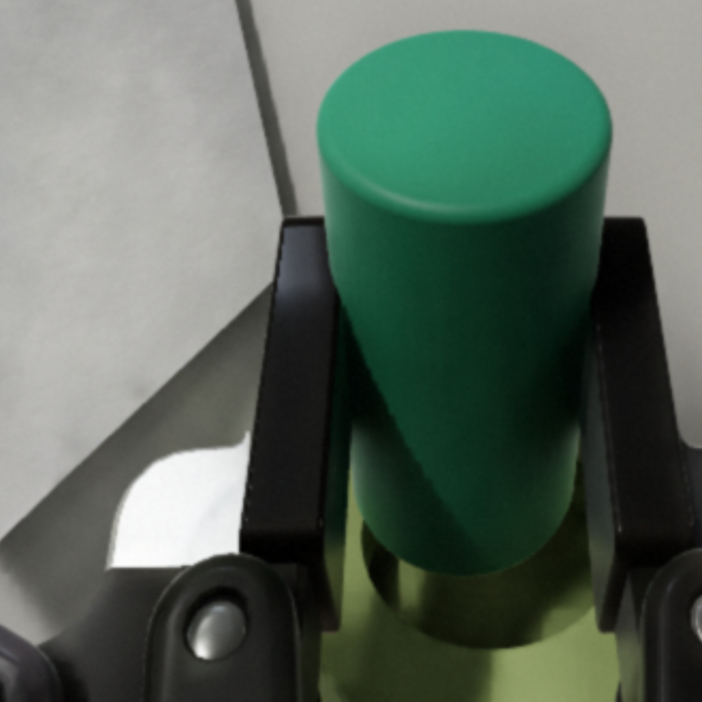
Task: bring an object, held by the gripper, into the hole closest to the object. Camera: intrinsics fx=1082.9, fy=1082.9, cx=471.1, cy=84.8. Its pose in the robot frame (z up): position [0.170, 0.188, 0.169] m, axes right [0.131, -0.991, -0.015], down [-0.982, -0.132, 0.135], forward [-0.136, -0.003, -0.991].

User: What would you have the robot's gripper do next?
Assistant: Swing the object's tail end 8 deg further from the camera, pivoting on its leading end. Move the object 3.4 mm to the right and 4.6 mm nearer to the camera. Then guide it straight in.
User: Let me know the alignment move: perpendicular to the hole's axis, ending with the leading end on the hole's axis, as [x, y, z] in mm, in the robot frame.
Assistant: [-1.2, -3.6, 4.2]
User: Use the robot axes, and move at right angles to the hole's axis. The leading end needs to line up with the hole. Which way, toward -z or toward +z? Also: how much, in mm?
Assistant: +z, 4.2 mm
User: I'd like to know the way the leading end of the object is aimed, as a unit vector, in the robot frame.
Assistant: [-0.86, -0.10, -0.50]
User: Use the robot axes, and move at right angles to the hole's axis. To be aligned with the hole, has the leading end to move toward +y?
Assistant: No
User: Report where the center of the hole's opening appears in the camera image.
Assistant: (489, 528)
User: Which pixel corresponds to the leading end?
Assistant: (463, 474)
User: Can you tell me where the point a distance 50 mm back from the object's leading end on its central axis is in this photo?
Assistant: (464, 196)
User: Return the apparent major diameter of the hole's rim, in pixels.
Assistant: 258 px
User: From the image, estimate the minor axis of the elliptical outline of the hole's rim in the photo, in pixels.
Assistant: 218 px
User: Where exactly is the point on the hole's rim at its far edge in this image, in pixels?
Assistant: (487, 429)
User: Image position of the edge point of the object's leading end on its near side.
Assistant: (462, 581)
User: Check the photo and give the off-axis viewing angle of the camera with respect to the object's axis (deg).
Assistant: 33 deg
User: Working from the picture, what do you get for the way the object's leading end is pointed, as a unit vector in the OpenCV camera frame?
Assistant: [-0.01, 0.79, 0.61]
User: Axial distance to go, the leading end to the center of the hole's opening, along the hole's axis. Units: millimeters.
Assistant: 4.8 mm
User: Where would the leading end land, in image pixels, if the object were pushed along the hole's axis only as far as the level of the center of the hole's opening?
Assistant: (463, 499)
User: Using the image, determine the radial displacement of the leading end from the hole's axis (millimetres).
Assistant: 5.7 mm
